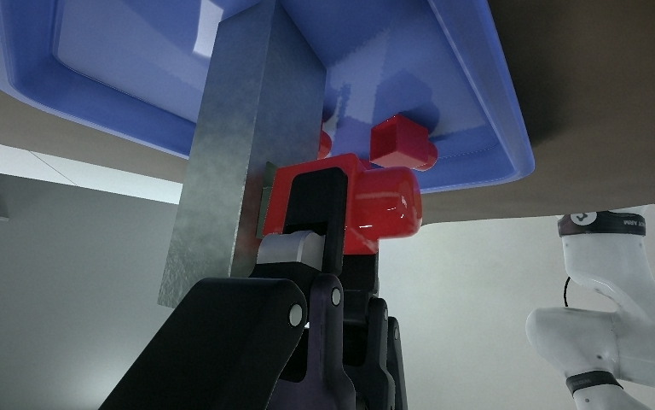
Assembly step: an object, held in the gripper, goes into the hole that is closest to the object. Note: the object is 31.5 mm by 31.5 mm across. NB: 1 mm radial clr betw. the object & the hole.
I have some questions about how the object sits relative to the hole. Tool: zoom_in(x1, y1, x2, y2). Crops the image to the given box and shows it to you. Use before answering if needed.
zoom_in(170, 50, 440, 320)
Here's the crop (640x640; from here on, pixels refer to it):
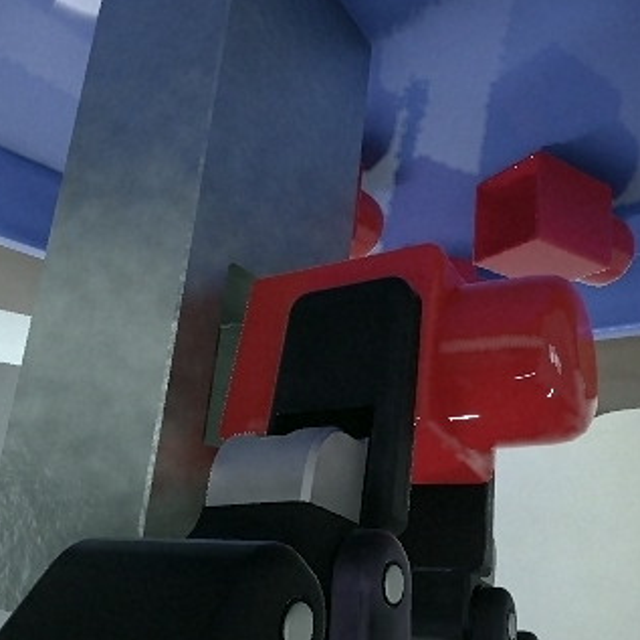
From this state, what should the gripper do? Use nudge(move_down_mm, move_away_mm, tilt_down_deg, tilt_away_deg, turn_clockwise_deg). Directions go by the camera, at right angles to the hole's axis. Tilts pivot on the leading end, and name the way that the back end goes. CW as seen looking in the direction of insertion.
nudge(-3.2, -0.1, 4, 1, -10)
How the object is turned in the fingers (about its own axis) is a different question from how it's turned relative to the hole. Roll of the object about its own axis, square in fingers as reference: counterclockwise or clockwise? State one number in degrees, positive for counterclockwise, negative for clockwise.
0
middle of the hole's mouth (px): (272,371)
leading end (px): (287,387)
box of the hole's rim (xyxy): [201, 260, 325, 465]
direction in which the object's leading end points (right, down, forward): [-0.87, 0.10, 0.48]
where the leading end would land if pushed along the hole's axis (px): (272,387)
